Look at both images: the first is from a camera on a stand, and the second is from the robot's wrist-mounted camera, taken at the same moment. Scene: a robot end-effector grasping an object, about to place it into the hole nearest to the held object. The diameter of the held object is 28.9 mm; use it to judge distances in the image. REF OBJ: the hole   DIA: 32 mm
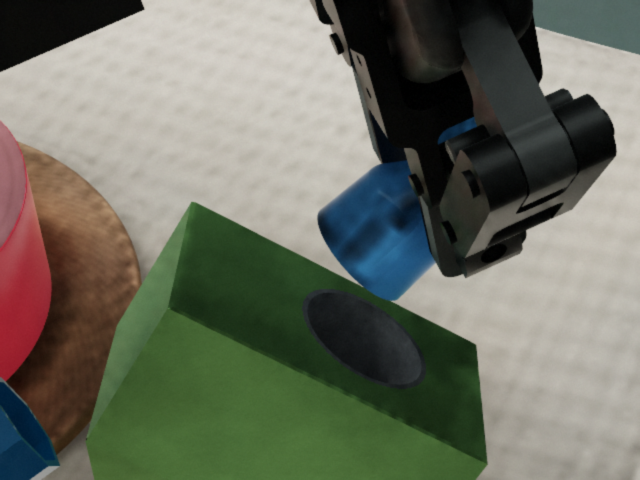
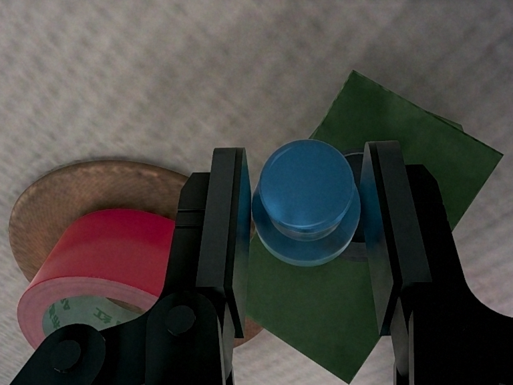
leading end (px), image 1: [358, 254]
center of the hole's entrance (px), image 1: [364, 337]
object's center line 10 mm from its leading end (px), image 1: [388, 229]
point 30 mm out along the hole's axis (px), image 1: [429, 245]
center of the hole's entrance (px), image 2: [360, 205]
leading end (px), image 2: [305, 215]
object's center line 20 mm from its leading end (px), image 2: [305, 204]
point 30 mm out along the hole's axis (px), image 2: [360, 215]
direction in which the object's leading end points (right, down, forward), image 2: [0.09, 0.17, 0.98]
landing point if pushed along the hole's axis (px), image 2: [309, 210]
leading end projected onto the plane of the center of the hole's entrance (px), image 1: [332, 294]
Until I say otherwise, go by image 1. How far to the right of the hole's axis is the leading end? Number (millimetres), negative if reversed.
-12.7
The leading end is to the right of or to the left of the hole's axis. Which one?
left
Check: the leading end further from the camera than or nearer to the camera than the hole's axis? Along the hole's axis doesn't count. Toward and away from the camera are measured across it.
further
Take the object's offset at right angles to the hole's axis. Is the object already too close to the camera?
No
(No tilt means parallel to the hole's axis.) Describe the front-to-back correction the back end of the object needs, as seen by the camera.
Leaning toward the camera
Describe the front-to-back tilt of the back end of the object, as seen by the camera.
Leaning away from the camera
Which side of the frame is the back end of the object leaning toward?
Right
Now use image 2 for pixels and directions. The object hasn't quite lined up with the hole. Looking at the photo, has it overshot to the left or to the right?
It has overshot to the left.
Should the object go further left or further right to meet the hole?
right
